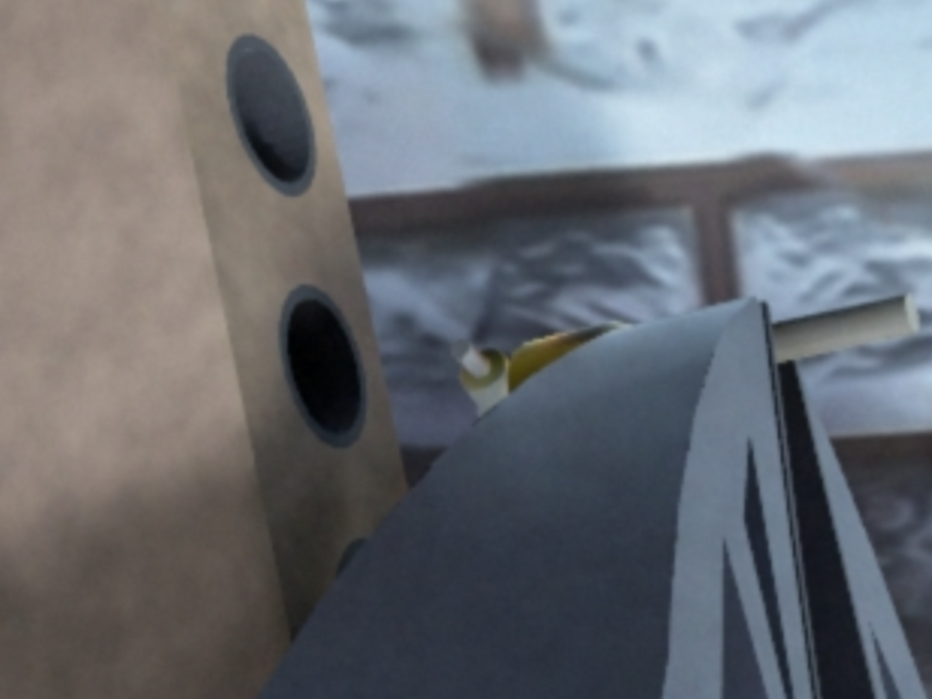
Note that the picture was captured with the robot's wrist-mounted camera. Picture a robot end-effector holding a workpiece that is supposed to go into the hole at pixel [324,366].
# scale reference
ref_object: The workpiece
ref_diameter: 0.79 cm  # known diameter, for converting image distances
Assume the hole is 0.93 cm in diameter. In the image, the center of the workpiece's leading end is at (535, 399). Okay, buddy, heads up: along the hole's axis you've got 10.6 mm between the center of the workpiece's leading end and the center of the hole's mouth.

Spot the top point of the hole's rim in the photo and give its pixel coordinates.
(306, 297)
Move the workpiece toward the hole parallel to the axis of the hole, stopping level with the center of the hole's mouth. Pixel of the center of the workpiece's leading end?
(402, 432)
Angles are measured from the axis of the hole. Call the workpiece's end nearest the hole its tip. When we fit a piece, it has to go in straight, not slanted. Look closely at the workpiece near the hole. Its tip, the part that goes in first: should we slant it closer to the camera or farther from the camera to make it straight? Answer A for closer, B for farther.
A
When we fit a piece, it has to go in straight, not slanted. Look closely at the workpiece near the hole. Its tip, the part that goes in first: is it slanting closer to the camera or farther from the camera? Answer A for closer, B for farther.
B
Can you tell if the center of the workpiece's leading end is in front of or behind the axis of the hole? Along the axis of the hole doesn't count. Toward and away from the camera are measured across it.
Behind
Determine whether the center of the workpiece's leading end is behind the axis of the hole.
Yes
